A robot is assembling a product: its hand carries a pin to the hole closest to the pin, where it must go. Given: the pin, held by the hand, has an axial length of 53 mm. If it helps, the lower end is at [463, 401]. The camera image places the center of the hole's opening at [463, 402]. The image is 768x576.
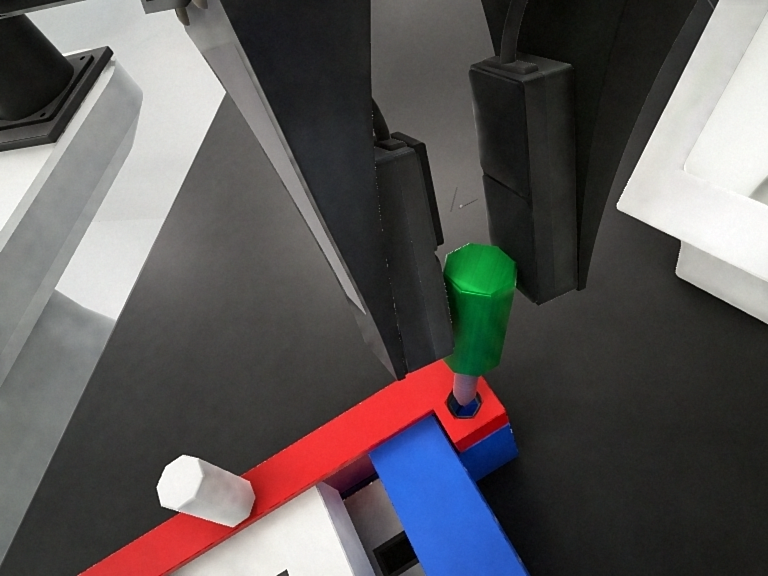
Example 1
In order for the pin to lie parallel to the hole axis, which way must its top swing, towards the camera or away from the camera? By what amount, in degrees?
3 degrees towards
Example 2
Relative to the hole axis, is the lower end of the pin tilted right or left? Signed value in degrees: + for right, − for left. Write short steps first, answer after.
Lower end at [463, 401]
50 mm back along its center line: [479, 277]
If it were straight, that would be at [420, 310]
The difference has a component of 68.2 px right
At about 5.16 px/mm, that's 68.2 / 5.16 = 13.2 mm
Its top leans asin(13.2 / 50) = 15° that way, so its lower end points left
Answer: -15
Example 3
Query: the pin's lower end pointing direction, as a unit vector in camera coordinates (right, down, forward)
[0.05, 0.65, 0.76]
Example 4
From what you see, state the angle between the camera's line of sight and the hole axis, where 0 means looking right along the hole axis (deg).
22
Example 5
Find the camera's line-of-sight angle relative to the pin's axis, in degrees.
29
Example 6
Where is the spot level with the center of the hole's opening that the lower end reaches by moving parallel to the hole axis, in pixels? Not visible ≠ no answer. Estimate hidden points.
[463, 401]
